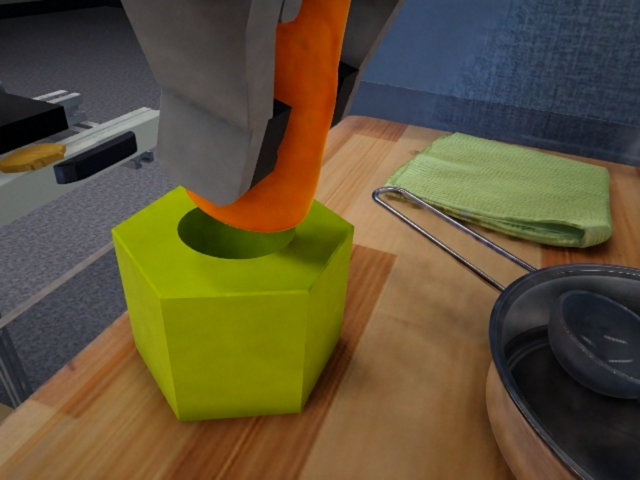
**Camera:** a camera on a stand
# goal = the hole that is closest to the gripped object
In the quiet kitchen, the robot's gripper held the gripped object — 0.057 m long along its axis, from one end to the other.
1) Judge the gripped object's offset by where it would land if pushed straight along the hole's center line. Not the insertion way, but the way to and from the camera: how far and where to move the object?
6.9 mm farther from the camera
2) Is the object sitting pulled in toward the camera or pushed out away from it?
Pulled in toward the camera, 6.9 mm.
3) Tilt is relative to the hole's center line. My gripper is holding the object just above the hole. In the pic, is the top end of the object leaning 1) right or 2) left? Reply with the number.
1
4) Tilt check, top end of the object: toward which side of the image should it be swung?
Left
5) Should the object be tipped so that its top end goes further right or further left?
left
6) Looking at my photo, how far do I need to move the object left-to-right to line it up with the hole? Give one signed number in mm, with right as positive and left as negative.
-2.9 mm
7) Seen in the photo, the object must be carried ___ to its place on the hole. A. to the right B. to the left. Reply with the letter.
B
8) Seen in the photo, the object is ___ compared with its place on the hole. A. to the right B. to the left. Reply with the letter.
A
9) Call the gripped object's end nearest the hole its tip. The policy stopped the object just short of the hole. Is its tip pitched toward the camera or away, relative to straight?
Its tip is pitched away from the camera.
